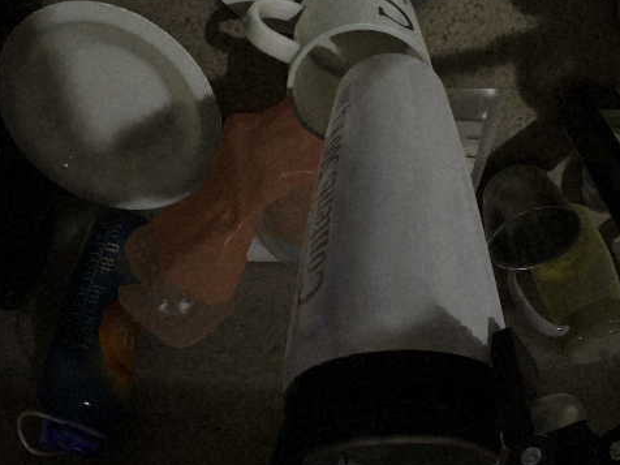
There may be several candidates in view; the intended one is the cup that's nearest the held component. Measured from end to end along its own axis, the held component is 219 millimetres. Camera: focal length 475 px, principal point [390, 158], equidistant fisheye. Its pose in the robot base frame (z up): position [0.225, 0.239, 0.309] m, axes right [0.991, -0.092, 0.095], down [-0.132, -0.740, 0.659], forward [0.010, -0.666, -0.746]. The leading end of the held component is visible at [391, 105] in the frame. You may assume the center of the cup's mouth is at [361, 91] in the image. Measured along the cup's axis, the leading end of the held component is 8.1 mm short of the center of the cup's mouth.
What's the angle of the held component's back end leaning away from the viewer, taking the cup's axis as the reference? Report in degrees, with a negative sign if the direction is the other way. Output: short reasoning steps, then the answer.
If it were straight, the held component would be seen about 35° from end-on
It's seen about 27° from end-on
Its back end leans 35 - 27 = 8° toward the viewer, so its leading end points away from the viewer
=> -8
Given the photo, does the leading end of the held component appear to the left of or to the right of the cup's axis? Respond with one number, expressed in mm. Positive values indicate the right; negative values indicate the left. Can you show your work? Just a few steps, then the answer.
Leading end at [391, 105], cup at [361, 91]
Gap along the axis ≈ 8.1 mm
Pushed straight in, it lands at [389, 97]
Its miss has a component of 27.4 px to the right
Scale that way ≈ 1.59 px/mm
Offset = 27.4 / 1.59 = 17.2 mm
=> +17.2
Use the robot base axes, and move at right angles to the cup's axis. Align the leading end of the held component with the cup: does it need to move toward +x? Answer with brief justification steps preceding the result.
Move to the right ≈ -17.2 mm, along [1.00, -0.01, 0.00]
Move away from the viewer ≈ -7.4 mm, along [-0.01, -1.00, 0.00]
x: -17.2 × 1.0 + -7.4 × -0.01 = -17.1 mm
=> No
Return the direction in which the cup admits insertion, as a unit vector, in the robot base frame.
[0.00, 0.00, -1.00]
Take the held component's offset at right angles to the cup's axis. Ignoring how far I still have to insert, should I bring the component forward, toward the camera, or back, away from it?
I should bring it forward.
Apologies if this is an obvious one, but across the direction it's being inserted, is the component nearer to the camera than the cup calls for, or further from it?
further
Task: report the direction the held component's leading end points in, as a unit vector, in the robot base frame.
[0.07, -0.15, -0.99]
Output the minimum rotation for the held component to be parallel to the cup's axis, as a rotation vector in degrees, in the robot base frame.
[8, 4, 0]
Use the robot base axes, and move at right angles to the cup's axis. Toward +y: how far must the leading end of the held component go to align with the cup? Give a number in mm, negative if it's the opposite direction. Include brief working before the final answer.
Move to the right ≈ -17.2 mm, along [1.00, -0.01, 0.00]
Move away from the viewer ≈ -7.4 mm, along [-0.01, -1.00, 0.00]
y: -17.2 × -0.01 + -7.4 × -1.0 = 7.6 mm
=> +7.6
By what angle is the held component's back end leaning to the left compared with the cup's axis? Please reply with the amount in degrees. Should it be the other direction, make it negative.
+4
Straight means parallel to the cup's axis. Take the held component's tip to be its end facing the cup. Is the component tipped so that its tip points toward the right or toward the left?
Its tip points toward the right.
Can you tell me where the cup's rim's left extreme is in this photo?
[293, 100]
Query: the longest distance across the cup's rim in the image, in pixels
137 px
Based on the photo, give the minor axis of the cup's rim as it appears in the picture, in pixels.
114 px
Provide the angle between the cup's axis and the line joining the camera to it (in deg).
33°
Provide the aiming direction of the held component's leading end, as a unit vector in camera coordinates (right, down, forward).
[-0.01, -0.55, 0.83]
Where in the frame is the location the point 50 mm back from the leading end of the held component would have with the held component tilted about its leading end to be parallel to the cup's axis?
[399, 158]
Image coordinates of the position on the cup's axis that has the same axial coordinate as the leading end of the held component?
[361, 98]
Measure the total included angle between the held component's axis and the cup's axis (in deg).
9°
